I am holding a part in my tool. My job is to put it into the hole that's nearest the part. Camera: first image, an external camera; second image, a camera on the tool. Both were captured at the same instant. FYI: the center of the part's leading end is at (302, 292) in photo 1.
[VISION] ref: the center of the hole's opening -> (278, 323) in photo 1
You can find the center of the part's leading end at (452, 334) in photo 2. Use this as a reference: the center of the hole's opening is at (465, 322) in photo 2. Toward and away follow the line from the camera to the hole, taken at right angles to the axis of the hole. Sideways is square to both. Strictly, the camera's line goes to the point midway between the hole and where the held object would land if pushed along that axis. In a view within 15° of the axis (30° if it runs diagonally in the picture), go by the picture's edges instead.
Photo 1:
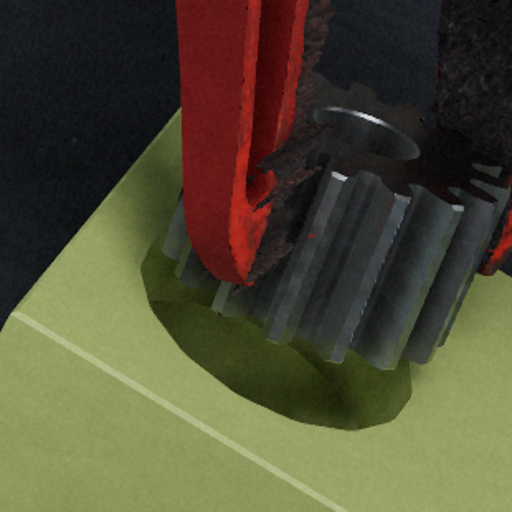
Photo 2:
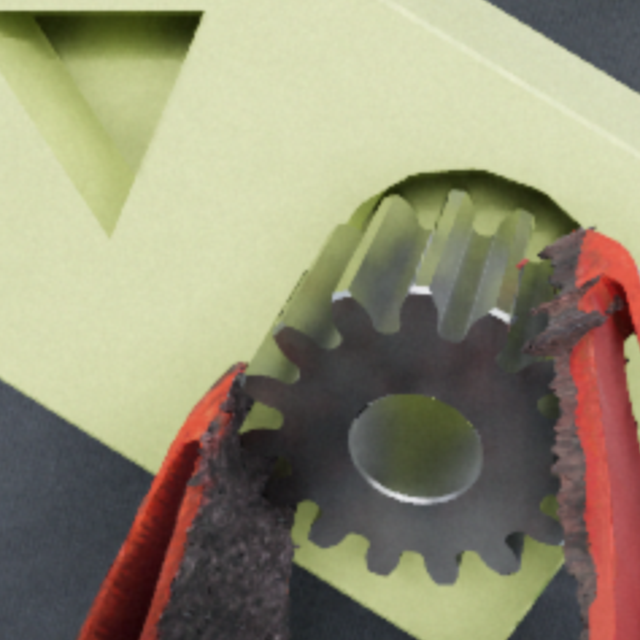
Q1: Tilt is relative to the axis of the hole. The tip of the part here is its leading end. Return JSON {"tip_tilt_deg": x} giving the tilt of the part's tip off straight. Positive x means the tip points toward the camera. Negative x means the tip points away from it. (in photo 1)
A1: {"tip_tilt_deg": 8}

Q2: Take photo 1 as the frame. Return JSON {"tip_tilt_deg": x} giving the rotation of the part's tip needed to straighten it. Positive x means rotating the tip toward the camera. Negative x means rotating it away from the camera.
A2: {"tip_tilt_deg": -8}

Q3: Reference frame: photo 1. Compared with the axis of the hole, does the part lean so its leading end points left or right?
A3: Right
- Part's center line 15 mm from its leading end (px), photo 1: (340, 198)
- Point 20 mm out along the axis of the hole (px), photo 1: (344, 216)
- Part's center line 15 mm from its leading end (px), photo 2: (431, 398)
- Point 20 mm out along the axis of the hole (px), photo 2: (428, 376)
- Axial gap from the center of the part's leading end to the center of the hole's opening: 6.6 mm
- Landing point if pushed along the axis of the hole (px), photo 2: (463, 318)
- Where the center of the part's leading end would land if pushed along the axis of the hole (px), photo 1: (281, 326)

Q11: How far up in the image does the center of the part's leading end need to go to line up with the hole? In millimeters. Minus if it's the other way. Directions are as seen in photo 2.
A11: -0.5
